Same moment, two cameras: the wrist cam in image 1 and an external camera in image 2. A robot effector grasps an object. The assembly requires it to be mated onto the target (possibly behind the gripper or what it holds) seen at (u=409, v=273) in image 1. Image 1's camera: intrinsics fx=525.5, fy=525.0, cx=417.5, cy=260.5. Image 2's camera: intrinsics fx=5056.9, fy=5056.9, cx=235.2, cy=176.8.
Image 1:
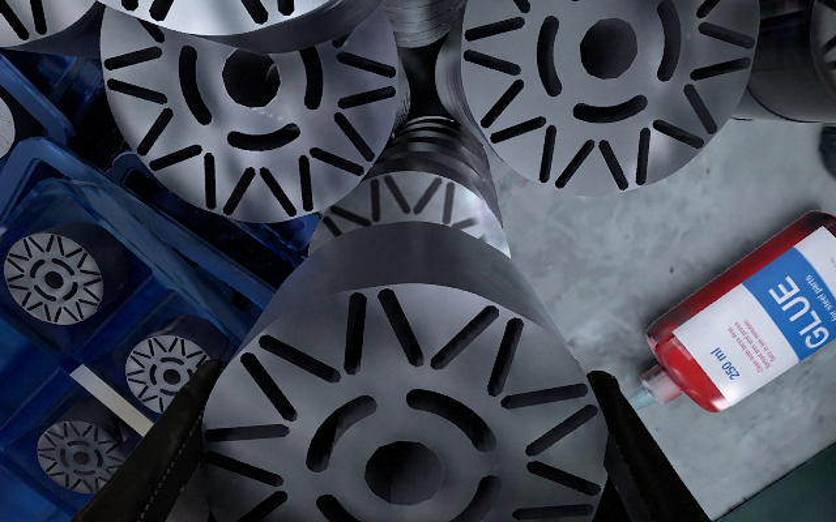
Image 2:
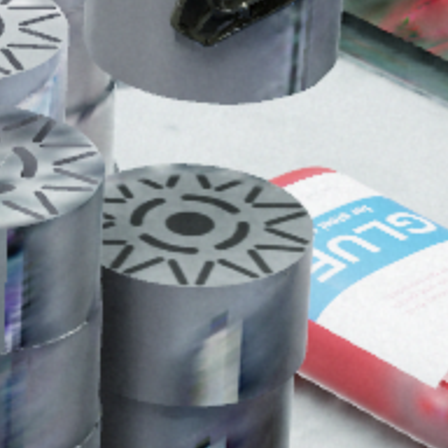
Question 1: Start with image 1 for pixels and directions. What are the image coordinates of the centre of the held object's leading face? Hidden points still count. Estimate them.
(407, 362)
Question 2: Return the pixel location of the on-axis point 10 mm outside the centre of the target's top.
(408, 283)
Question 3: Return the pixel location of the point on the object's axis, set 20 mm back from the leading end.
(406, 408)
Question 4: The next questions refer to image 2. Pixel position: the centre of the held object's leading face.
(210, 44)
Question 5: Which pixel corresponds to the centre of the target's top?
(189, 223)
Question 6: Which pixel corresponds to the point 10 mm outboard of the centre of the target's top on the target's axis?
(191, 194)
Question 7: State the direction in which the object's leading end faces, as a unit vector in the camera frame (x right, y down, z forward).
[-0.07, 0.87, 0.48]
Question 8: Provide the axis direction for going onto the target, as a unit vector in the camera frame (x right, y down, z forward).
[-0.05, 0.87, 0.48]
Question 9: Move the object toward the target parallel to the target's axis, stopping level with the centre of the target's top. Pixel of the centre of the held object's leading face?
(201, 223)
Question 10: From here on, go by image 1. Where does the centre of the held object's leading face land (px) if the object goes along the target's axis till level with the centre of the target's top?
(410, 282)
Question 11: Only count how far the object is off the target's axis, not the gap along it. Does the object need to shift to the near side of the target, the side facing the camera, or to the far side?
near
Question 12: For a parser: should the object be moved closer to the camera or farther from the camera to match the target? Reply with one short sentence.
It should be moved closer to the camera.
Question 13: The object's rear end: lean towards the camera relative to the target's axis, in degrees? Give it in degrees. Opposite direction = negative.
-1
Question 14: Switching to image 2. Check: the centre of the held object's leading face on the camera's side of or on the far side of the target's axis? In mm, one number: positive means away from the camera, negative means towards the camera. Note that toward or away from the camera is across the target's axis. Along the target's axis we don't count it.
1
